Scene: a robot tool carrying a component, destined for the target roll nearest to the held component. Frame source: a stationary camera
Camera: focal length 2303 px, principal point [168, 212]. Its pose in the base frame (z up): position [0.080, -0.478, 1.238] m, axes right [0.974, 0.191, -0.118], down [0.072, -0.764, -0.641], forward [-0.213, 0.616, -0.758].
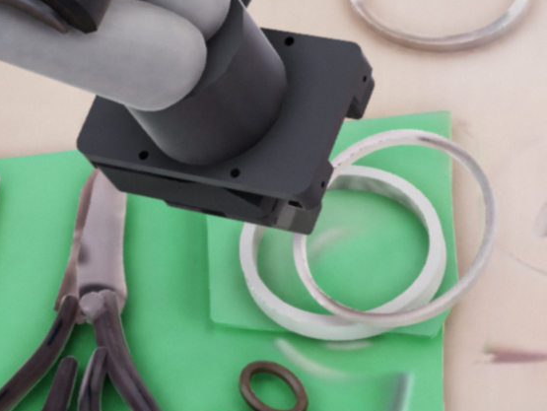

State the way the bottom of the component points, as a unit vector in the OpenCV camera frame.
[0.41, 0.30, 0.86]

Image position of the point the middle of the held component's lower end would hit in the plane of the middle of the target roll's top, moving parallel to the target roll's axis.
[398, 261]

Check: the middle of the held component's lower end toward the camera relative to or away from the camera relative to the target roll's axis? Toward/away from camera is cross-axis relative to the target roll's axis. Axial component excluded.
Toward

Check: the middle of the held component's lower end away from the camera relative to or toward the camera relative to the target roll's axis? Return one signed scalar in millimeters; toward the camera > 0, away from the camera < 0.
13.0

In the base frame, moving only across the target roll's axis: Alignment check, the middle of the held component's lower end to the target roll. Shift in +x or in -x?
-x

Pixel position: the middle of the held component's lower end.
[396, 233]

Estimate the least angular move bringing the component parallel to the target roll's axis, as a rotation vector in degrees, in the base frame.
[-22, 14, 0]

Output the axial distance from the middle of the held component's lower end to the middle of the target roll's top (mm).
18.3

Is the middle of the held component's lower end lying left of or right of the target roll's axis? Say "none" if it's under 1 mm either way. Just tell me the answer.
Right

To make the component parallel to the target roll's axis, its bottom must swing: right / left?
Left

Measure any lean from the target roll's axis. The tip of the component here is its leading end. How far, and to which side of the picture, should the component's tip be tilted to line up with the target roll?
18° to the left

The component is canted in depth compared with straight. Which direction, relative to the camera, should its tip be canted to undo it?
Toward the camera

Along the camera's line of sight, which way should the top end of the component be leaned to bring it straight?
Away from the camera

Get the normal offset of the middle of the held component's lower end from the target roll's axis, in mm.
26.9
